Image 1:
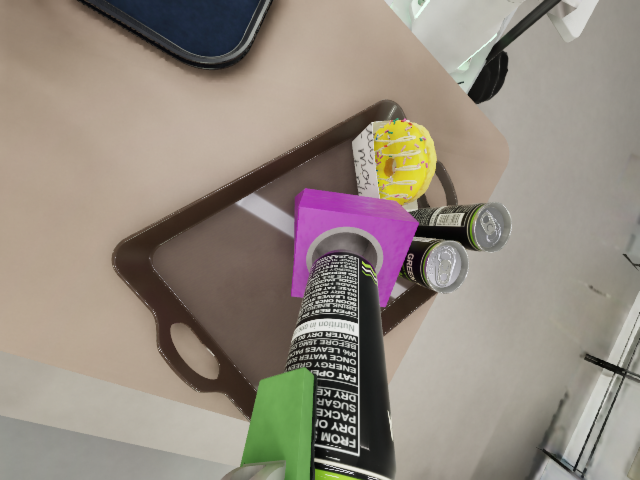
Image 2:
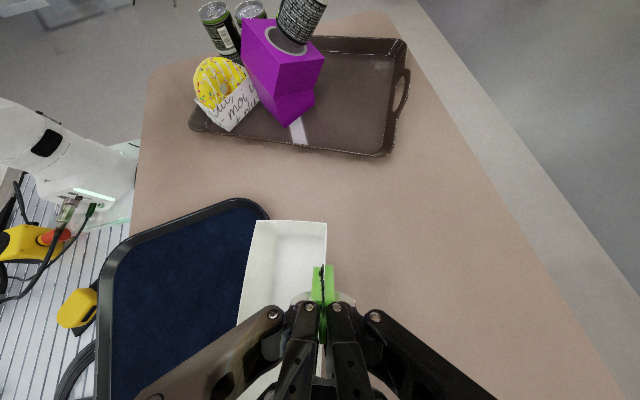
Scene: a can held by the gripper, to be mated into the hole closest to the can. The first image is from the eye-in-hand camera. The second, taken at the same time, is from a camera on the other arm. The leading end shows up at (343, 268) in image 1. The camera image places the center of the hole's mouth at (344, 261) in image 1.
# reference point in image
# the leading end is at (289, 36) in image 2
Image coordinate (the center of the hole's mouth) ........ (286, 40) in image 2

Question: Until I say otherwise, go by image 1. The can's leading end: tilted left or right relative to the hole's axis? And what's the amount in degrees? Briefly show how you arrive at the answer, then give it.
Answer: Leading end at (343, 268)
50 mm back along its center line: (338, 324)
If it were straight, that would be at (349, 317)
The difference has a component of 12.3 px left
At about 1.61 px/mm, that's 12.3 / 1.61 = 7.6 mm
Its back end leans asin(7.6 / 50) = 9° that way, so its leading end points right
Answer: 9° right

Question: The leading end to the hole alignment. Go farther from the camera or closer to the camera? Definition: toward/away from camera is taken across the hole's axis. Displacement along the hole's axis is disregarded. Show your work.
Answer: Image 1: leading end at (343, 268), hole at (344, 261)
Image 2: leading end at (289, 36), hole at (286, 40)
Let g be the gap along the axis, d the offset away from image 1's camera, and s the offset to the right in image 1
s ≈ -1.7 mm
In image 1 it looks 5.8 mm out along the axis: 0.57 g + 0.82 d + 0.01 s = 5.8
In image 2 it looks 6.0 mm out along the axis: 0.9 g + 0.38 d + 0.21 s = 6.0
Solving: g = 5.8 mm, d = 3.1 mm
Answer: closer

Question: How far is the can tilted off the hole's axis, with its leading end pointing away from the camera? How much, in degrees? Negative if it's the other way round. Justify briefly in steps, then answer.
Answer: If it were straight, the can would be seen about 37° from end-on
It's seen about 45° from end-on
Its back end leans 45 - 37 = 8° farther from the camera, so its leading end points closer to the camera
Answer: -8
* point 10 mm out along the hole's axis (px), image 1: (345, 268)
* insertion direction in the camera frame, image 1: [0.02, -0.47, 0.88]
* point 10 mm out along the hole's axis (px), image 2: (288, 33)
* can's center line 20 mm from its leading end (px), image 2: (295, 22)
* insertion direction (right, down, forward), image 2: [-0.37, 0.41, 0.83]
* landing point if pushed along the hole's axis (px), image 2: (288, 41)
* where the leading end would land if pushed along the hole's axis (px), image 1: (342, 264)

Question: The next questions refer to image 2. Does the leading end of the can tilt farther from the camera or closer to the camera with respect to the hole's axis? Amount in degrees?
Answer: 2° closer

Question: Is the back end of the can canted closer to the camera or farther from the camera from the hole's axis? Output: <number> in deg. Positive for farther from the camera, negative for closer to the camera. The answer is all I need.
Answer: 2
